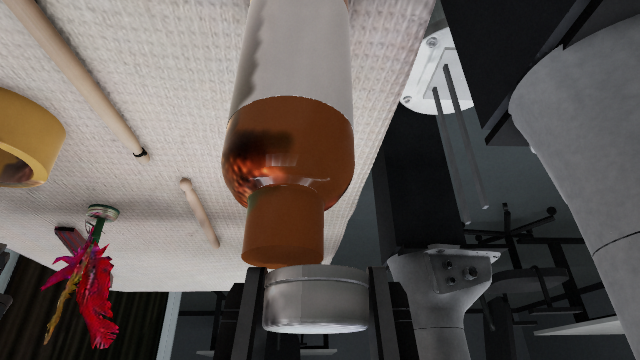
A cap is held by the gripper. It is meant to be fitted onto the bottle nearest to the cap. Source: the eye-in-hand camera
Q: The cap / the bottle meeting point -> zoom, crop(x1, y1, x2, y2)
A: crop(210, 110, 460, 360)
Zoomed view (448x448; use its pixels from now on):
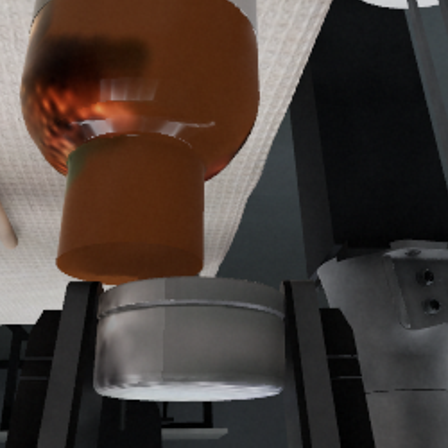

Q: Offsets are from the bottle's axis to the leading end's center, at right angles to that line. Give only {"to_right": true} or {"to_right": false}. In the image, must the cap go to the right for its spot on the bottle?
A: {"to_right": false}

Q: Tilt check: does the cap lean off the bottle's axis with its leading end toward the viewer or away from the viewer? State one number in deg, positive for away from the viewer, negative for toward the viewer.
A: -1

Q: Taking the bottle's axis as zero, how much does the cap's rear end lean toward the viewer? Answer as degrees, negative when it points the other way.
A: -1
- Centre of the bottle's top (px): (130, 266)
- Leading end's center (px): (191, 299)
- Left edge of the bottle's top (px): (55, 266)
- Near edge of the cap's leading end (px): (196, 275)
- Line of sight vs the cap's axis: 77°
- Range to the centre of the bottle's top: 14.6 cm
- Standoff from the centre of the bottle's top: 9 mm
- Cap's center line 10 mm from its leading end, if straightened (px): (192, 347)
